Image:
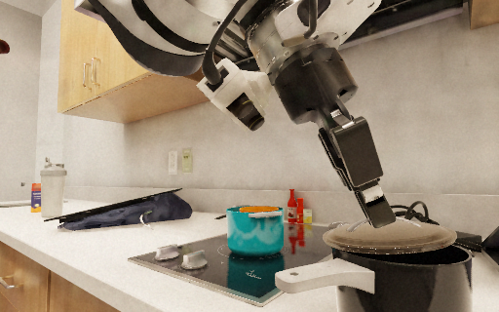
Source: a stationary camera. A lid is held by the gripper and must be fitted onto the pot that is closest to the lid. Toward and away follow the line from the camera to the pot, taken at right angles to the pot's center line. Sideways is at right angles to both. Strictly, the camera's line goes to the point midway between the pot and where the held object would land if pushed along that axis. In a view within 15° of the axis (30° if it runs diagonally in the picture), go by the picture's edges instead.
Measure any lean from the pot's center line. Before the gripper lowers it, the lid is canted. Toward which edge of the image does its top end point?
Left
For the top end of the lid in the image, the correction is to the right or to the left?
right
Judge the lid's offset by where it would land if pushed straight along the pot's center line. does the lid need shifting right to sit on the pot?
yes
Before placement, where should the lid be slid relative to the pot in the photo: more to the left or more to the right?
It should be slid more to the right.
